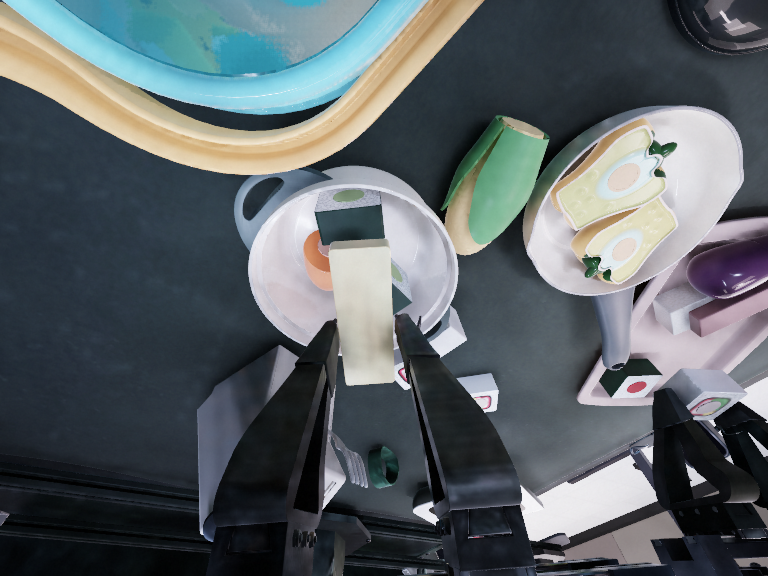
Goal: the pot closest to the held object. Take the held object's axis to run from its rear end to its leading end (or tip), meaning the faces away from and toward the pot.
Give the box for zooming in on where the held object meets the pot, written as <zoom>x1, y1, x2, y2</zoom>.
<zoom>200, 60, 620, 480</zoom>
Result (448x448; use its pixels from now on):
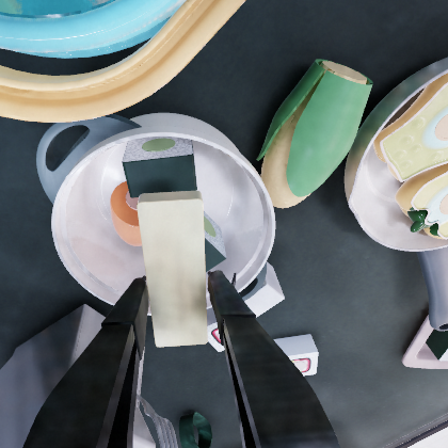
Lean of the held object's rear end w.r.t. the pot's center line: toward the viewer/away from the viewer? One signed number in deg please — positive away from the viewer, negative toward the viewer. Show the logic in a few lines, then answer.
If it were straight, the held object would be seen about 41° from end-on
It's seen about 33° from end-on
Its rear end leans 41 - 33 = 8° toward the viewer, so its leading end points away from the viewer
Final answer: -8
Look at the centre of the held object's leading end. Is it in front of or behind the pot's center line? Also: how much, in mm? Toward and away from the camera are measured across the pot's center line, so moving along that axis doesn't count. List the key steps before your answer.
Leading end at [176, 269], pot at [166, 241]
Gap along the axis ≈ 28.2 mm
Pushed straight in, it lands at [175, 234]
Its miss has a component of 7.3 px toward the viewer
Scale that way ≈ 1.54 px/mm
Offset = 7.3 / 1.54 = 4.7 mm
Final answer: in front, 4.7 mm
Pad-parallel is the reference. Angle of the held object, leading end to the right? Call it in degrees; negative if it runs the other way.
-1
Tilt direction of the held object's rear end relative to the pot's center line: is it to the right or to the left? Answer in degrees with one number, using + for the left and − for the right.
+1
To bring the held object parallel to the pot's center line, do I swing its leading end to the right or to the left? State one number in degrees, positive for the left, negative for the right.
+1
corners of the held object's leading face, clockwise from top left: [138, 193], [201, 189], [206, 329], [156, 333]
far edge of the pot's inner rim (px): [167, 314]
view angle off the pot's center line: 36 degrees
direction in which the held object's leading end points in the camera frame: [-0.05, -0.48, 0.88]
